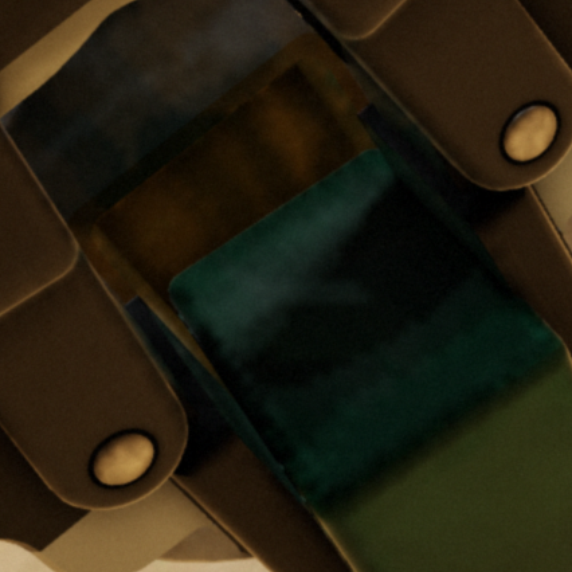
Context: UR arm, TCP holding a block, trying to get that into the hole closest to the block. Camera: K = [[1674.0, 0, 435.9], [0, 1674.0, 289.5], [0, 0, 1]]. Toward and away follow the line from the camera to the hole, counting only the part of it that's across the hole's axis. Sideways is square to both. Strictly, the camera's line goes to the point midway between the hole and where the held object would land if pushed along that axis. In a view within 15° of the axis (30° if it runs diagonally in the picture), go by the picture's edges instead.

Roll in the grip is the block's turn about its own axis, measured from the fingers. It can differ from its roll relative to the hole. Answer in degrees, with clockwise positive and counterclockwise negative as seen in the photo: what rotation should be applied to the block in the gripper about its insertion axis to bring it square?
-6°
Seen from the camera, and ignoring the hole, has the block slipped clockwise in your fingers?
Yes
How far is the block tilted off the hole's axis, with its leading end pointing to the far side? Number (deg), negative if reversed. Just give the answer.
-5
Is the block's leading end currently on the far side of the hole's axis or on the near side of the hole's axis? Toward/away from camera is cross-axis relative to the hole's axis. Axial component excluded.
Far side
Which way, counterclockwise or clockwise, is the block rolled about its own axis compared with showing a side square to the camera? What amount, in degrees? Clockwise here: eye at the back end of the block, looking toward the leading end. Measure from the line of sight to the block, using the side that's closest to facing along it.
Clockwise, 6°
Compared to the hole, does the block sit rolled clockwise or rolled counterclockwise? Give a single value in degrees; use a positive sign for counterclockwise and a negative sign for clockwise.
-6
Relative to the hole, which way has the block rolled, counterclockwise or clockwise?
Clockwise
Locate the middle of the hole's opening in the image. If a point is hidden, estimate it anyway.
(303, 273)
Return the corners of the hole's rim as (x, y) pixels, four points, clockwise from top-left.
(81, 231), (314, 47), (491, 308), (294, 468)
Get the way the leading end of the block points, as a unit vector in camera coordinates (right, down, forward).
[-0.48, -0.54, 0.69]
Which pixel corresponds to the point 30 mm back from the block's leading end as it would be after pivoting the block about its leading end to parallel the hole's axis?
(470, 487)
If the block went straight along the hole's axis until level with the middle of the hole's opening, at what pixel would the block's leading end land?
(325, 313)
